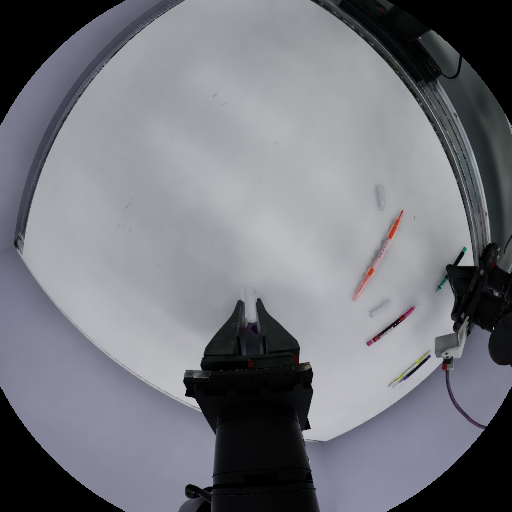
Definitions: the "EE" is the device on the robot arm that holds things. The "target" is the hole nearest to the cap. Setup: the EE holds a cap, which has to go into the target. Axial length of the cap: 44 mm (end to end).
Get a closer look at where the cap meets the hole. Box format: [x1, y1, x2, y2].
[210, 250, 310, 350]
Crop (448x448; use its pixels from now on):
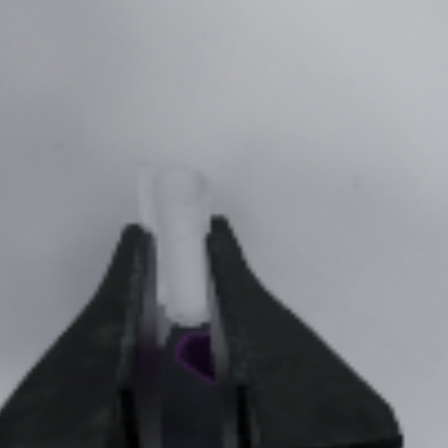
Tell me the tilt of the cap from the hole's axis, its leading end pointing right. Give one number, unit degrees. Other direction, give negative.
0
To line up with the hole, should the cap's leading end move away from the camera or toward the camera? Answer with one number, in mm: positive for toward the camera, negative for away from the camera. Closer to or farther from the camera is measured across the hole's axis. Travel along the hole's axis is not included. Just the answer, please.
2.1
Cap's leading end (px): [183, 305]
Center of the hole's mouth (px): [217, 356]
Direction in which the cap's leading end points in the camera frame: [0.04, 0.83, 0.56]
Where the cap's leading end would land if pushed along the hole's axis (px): [187, 351]
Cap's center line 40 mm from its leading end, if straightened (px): [173, 182]
